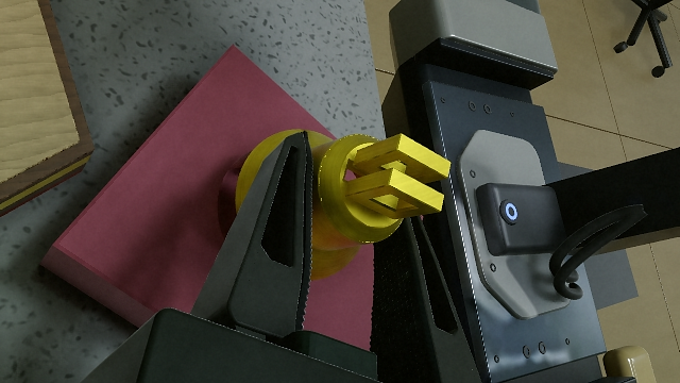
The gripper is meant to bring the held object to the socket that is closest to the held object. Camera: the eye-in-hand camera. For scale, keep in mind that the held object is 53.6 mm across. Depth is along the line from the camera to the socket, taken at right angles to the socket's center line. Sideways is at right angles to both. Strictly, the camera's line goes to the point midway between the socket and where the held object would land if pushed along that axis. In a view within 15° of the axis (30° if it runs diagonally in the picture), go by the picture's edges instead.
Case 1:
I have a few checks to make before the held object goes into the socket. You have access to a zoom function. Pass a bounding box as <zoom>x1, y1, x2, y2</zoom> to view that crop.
<zoom>160, 30, 500, 370</zoom>
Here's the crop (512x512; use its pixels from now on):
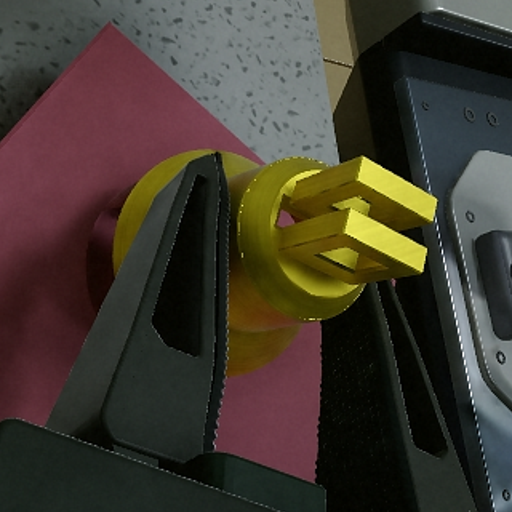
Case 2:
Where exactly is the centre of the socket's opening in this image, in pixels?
(188, 277)
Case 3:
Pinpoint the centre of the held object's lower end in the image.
(221, 261)
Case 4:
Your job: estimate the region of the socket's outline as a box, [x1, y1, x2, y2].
[85, 175, 276, 385]
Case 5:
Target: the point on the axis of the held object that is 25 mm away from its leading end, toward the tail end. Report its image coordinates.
(279, 245)
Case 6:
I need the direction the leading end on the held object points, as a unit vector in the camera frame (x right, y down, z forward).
[-0.53, 0.15, 0.83]
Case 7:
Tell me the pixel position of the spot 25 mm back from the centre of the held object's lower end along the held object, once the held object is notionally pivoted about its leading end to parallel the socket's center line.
(283, 229)
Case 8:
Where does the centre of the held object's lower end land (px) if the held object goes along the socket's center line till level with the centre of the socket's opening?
(185, 279)
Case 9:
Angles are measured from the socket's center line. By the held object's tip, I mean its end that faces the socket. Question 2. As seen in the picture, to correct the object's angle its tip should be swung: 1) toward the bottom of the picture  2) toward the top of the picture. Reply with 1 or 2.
1
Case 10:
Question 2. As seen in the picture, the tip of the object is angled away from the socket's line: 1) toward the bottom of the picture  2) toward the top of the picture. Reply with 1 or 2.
2
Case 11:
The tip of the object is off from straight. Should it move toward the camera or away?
toward
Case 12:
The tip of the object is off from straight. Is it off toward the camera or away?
away
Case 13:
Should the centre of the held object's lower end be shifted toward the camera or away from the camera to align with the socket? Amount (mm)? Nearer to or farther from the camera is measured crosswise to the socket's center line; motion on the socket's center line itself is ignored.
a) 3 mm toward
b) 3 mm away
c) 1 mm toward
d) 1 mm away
d
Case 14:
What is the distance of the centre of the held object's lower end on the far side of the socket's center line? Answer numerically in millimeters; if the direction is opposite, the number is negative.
-1
